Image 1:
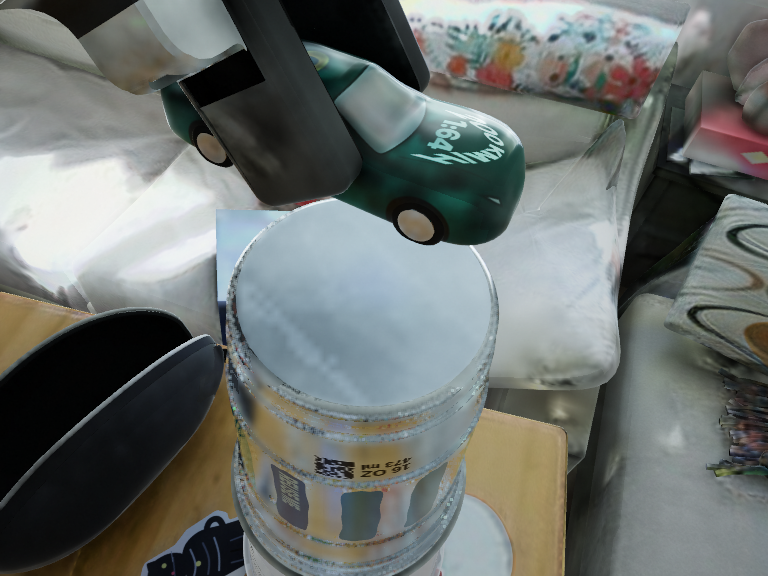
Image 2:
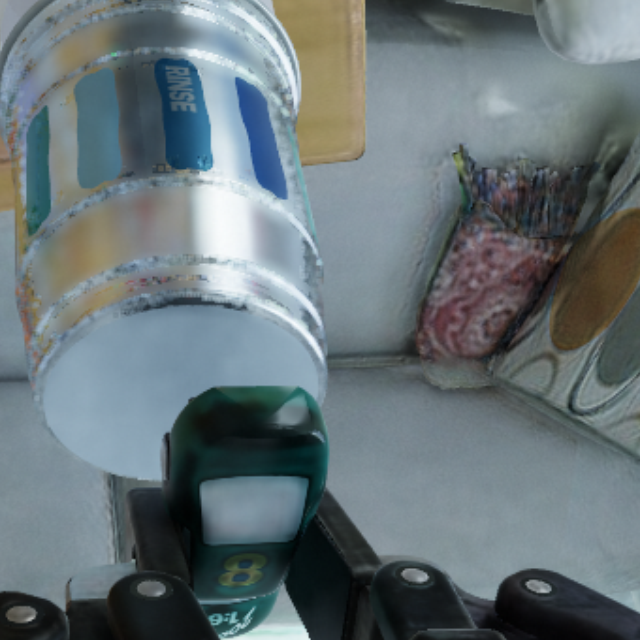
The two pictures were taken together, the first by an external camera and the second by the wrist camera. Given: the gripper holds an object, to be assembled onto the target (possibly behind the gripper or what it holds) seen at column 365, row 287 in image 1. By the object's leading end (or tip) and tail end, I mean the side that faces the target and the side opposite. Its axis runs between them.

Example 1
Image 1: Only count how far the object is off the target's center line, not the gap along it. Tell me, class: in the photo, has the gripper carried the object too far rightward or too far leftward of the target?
It has carried it too far leftward.

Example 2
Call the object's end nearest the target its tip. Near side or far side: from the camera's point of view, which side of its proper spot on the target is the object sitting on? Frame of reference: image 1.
Far side

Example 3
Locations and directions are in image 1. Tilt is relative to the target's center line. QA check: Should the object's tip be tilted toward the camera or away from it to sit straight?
The tip should be tilted 2° away from the camera.

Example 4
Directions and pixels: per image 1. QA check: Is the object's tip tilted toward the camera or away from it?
The tip is tilted 2° toward the camera.
